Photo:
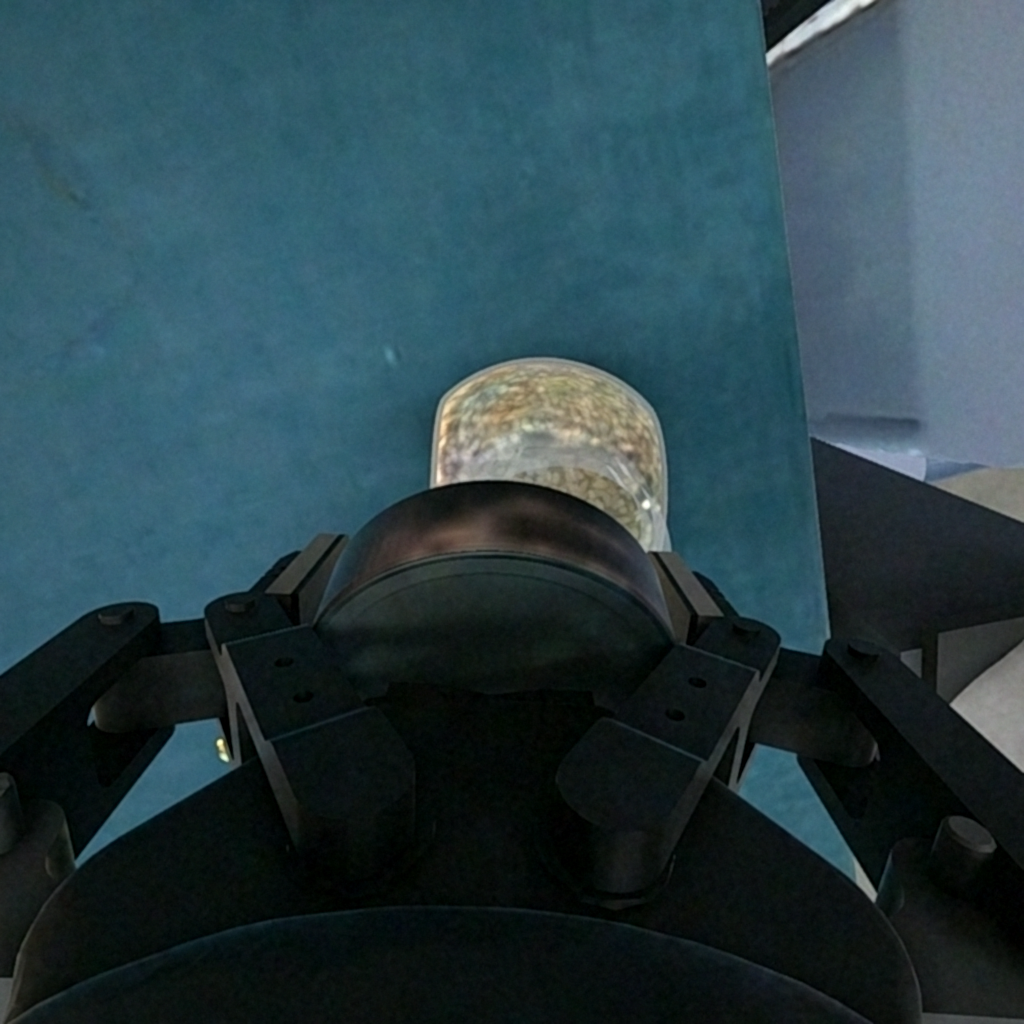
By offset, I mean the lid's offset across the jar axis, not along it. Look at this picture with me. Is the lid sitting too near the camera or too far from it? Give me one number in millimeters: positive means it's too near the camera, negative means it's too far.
+6.5 mm
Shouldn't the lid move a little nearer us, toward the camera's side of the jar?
No
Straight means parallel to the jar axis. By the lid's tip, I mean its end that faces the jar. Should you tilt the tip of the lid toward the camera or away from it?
away
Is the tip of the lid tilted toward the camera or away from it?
toward
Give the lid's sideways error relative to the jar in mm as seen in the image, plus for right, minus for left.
-14.6 mm
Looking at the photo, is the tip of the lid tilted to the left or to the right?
To the right.
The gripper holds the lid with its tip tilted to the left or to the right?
The tip is tilted to the right.
